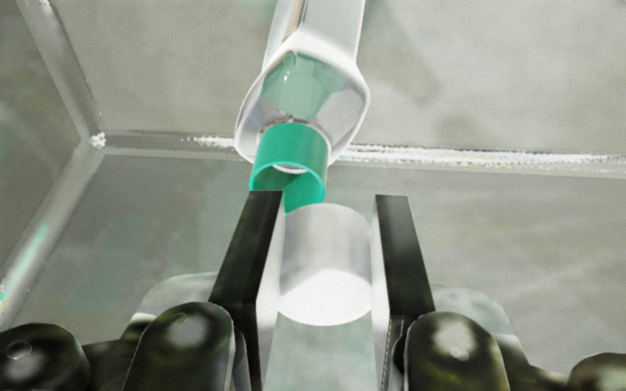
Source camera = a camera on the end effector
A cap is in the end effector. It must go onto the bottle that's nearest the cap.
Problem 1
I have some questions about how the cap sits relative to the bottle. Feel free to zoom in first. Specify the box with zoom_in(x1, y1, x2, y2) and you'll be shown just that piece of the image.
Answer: zoom_in(180, 130, 430, 380)
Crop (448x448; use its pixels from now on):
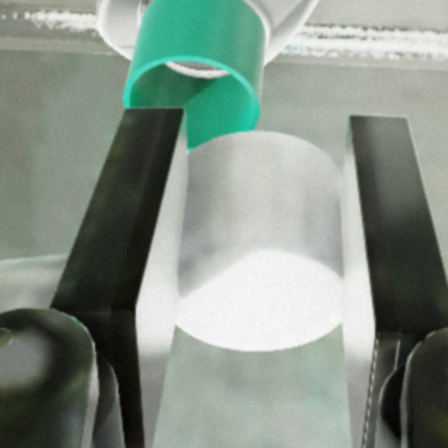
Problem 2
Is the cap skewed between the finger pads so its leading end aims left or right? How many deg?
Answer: Left, 2°
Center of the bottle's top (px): x=191, y=106
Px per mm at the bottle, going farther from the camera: 4.7
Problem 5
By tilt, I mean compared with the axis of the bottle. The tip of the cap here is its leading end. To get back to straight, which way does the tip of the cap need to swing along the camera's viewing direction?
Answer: Toward the camera
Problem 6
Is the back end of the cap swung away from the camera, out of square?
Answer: No
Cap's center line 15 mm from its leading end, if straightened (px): x=248, y=285
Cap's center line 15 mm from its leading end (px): x=257, y=283
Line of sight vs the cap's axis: 50°
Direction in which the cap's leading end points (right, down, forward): [0.00, -0.71, 0.70]
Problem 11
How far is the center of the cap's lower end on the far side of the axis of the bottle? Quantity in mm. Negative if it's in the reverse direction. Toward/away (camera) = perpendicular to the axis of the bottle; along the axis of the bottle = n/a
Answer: 0.3
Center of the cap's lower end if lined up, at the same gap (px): x=179, y=179
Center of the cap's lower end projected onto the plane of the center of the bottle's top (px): x=262, y=116
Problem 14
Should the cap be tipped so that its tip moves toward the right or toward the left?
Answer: Its tip should move toward the right.
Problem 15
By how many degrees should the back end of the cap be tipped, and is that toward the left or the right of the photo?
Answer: 4°, toward the left.
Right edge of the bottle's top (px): x=260, y=115
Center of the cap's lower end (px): x=256, y=189
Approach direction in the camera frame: [0.08, -0.73, 0.68]
